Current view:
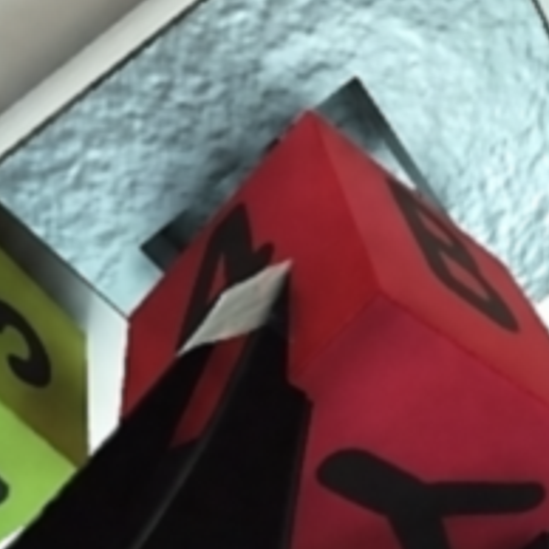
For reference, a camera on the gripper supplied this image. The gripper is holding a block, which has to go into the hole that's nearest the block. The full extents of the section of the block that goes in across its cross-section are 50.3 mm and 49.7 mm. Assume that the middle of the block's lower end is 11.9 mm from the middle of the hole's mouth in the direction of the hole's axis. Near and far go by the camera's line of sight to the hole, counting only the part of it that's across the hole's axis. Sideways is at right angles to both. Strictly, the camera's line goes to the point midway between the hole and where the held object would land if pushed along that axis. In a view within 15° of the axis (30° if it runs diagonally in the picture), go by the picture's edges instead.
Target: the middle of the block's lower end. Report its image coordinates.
[321, 287]
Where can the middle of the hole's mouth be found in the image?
[322, 255]
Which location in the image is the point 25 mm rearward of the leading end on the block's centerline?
[347, 378]
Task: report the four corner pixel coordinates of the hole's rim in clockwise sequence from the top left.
[136, 246], [356, 74], [480, 262], [294, 403]
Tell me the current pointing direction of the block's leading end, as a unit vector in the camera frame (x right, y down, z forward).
[-0.18, -0.53, 0.83]
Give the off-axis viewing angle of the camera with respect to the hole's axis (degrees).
31°
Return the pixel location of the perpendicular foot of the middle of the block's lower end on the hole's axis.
[340, 283]
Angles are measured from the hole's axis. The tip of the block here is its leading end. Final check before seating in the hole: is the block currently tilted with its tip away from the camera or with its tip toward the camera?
It is tilted with its tip 2° toward the camera.
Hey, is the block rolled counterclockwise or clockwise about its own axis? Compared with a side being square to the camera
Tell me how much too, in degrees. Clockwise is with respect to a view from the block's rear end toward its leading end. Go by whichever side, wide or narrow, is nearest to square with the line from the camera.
Counterclockwise, 35°
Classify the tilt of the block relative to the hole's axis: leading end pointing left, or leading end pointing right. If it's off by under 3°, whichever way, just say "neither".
Right
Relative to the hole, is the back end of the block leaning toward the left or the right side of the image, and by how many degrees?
Toward the left side, 8 degrees
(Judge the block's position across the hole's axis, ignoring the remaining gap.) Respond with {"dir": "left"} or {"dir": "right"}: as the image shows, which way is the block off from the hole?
{"dir": "left"}
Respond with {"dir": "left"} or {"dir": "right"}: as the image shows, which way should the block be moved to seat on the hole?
{"dir": "right"}
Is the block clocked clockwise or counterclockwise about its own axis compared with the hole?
Counterclockwise
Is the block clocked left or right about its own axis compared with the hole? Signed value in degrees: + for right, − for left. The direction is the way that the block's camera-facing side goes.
-15
